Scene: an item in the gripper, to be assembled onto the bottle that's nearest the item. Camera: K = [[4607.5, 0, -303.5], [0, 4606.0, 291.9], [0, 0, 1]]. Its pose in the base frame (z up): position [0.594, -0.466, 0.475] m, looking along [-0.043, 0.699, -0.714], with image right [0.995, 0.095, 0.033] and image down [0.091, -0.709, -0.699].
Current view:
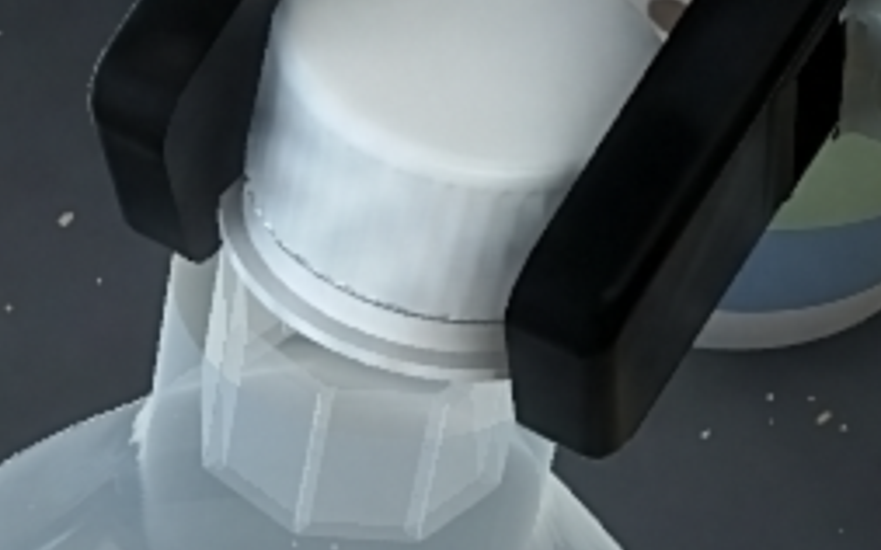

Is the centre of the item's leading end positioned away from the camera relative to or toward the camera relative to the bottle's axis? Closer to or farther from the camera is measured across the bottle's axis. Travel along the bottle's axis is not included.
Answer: toward
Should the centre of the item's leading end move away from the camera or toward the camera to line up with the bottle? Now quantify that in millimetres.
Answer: away, 3 mm
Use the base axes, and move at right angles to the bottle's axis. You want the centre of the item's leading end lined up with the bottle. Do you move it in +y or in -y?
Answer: +y
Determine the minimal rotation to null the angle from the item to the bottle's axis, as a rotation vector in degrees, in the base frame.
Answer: [5, -2, 0]
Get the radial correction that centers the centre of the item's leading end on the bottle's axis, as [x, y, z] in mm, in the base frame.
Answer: [-2.3, 2.9, 0.0]
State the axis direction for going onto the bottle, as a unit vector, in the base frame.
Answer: [0.00, 0.00, -1.00]
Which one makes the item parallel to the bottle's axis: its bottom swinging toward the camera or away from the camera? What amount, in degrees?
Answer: away, 5.4°
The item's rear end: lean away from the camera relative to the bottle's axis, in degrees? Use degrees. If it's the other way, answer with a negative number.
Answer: 5.4
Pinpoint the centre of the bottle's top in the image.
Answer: [375, 295]
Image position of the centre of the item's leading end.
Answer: [428, 245]
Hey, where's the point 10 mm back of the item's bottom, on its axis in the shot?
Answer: [457, 124]
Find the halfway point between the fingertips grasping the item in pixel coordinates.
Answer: [345, 284]
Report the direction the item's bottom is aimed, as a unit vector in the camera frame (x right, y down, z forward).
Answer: [-0.08, 0.76, 0.65]
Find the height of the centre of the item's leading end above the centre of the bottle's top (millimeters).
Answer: 8 mm
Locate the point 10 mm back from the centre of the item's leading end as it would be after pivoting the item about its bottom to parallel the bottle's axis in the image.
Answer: [451, 133]
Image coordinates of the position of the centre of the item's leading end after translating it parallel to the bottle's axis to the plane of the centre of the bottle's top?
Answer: [410, 330]
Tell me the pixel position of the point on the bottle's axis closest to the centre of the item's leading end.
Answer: [392, 210]
